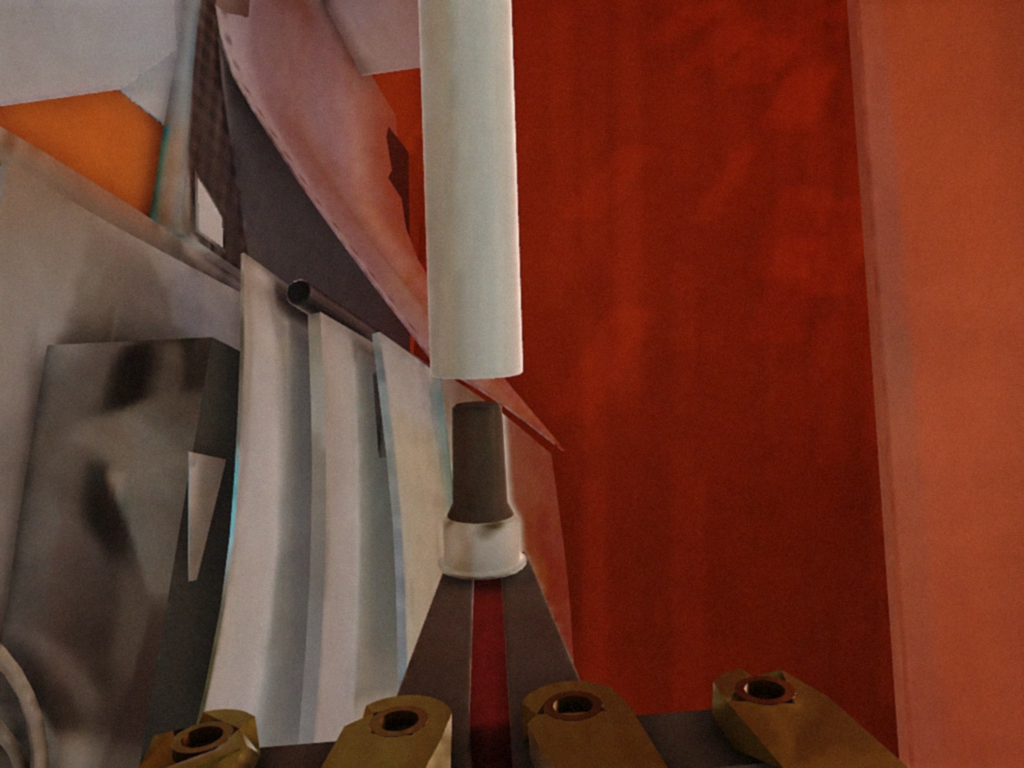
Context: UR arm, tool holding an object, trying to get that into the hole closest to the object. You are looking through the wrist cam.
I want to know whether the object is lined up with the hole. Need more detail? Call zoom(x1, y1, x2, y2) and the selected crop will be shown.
zoom(390, 290, 660, 560)
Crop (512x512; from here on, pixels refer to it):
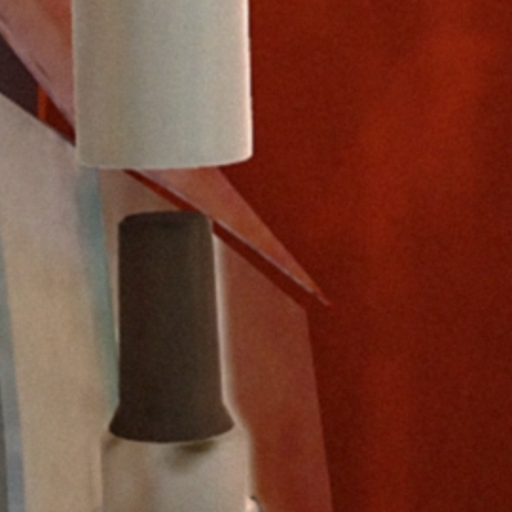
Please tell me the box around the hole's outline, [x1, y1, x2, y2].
[88, 150, 240, 167]
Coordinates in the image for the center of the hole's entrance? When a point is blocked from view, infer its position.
[164, 158]
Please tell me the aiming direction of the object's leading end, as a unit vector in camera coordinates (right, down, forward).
[-0.03, -0.99, -0.12]
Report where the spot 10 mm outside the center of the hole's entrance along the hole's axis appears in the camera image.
[169, 273]
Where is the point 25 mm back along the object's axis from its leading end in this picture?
[174, 494]
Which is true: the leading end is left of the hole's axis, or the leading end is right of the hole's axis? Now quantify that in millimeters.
0 mm
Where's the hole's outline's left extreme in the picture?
[88, 161]
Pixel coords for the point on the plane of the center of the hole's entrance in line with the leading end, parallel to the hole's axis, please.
[162, 156]
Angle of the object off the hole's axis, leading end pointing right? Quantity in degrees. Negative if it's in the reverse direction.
0
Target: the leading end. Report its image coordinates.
[164, 216]
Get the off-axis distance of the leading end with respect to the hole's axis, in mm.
2 mm
